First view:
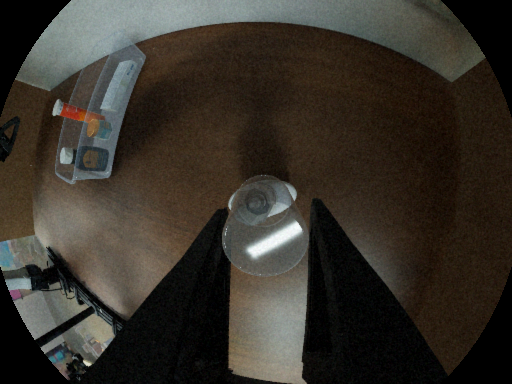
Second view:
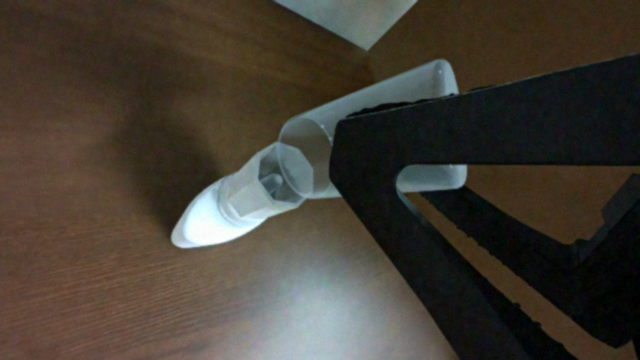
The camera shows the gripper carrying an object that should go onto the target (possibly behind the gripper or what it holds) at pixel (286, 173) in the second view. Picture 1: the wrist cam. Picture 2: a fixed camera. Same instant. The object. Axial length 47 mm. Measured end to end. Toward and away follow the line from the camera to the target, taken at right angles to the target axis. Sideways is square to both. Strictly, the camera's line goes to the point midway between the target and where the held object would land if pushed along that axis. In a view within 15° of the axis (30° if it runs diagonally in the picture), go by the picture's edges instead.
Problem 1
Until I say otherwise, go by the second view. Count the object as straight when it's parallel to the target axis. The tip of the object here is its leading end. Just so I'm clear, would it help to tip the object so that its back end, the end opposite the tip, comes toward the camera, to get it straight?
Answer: Yes
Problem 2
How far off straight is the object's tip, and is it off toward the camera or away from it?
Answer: 4°, toward the camera
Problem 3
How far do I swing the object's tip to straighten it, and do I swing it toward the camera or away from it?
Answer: 4°, away from the camera
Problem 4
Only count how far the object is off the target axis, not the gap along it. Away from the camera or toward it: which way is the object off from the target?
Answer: away
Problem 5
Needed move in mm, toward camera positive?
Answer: 9 mm
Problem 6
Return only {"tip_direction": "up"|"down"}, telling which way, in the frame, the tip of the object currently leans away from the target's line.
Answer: {"tip_direction": "up"}
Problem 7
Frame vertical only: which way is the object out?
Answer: Toward the top
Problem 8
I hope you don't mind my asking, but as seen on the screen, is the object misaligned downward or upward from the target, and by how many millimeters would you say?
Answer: Upward, 1 mm
